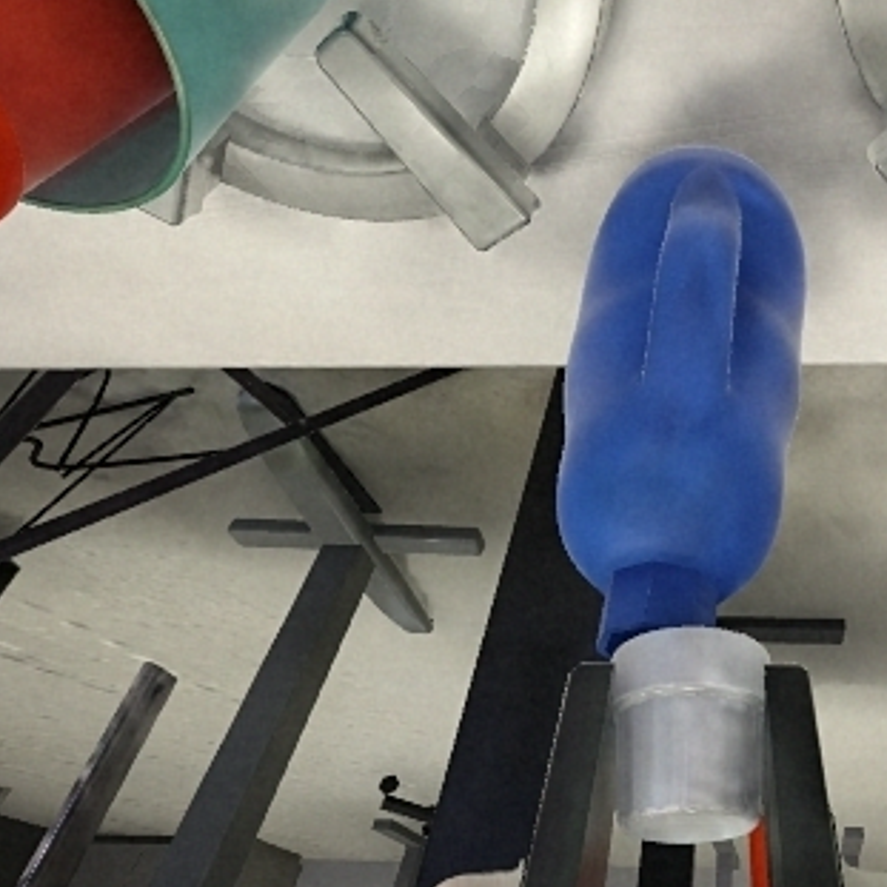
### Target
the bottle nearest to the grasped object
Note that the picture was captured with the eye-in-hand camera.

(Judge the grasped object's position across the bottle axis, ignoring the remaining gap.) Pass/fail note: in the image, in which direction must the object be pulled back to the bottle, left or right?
Left

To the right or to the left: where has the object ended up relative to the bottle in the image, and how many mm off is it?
To the right, 5.9 mm

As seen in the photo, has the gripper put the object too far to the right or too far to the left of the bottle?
It has put it too far to the right.

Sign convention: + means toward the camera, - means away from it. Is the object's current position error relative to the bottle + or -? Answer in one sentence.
The error is +.

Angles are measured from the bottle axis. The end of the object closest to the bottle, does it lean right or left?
It leans left.

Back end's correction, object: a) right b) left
b
